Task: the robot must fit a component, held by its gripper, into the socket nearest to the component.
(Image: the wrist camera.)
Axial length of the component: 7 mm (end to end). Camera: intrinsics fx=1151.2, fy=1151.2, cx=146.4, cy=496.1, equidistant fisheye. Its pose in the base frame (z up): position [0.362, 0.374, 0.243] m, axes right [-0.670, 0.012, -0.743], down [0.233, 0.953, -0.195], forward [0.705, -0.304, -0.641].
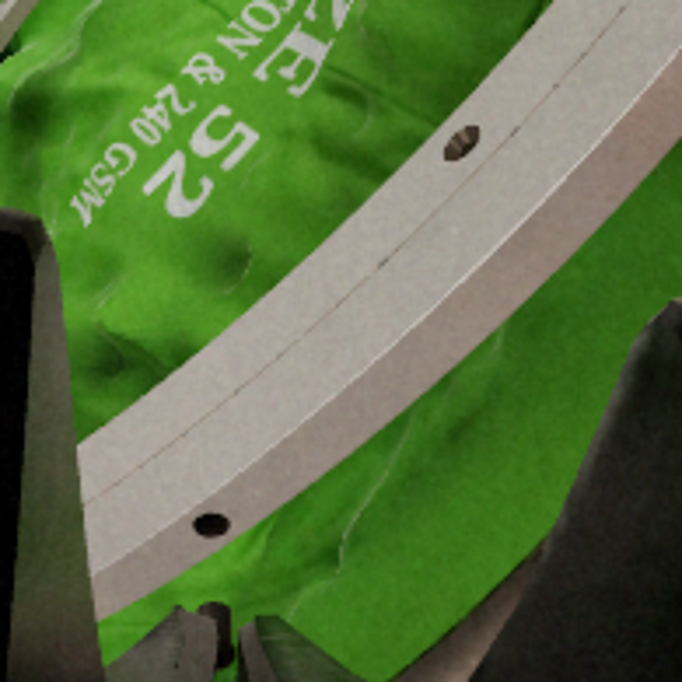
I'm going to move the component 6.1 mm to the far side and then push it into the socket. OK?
Not yet. That move goes the wrong way. Swing the component's rear end 2.2 degrees to the near side, pivoting on its leading end. Shift the component 6.1 mm to the near side. Then slide it straight in.
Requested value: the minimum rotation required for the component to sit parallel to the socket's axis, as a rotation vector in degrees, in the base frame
[2, 0, 1]
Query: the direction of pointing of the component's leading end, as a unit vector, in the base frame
[0.28, -0.91, -0.29]
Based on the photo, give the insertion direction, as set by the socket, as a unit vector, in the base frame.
[0.31, -0.90, -0.32]
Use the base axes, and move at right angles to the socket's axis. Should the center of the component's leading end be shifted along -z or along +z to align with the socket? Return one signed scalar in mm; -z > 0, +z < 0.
-3.9
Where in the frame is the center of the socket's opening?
[211, 525]
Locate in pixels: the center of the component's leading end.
[213, 611]
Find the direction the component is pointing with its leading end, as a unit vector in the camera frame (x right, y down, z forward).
[0.02, -0.75, 0.66]
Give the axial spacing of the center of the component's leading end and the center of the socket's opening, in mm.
8.4
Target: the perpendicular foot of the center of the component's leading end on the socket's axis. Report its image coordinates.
[212, 579]
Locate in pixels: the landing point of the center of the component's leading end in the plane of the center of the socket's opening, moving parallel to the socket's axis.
[212, 558]
